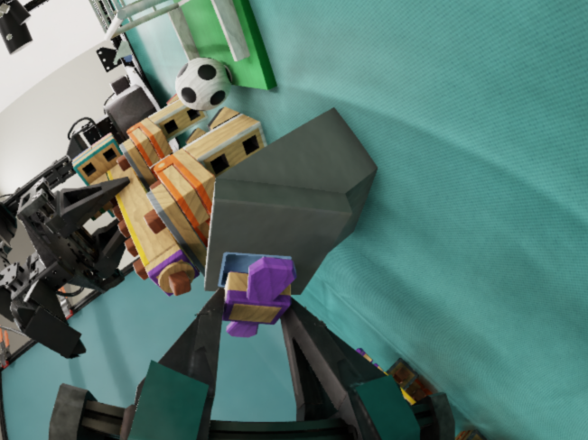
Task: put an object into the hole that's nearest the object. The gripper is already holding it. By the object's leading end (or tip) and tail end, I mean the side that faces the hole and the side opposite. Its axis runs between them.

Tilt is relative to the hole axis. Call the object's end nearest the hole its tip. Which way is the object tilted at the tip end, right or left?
Right
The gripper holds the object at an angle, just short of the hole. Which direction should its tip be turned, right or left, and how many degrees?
Left, 4 degrees
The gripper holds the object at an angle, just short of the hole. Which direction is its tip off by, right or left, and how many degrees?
Right, 4 degrees
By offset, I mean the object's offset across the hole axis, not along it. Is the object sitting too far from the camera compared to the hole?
No
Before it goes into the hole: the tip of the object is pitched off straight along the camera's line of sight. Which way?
Toward the lens
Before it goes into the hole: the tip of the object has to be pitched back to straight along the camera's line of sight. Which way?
Away from the lens
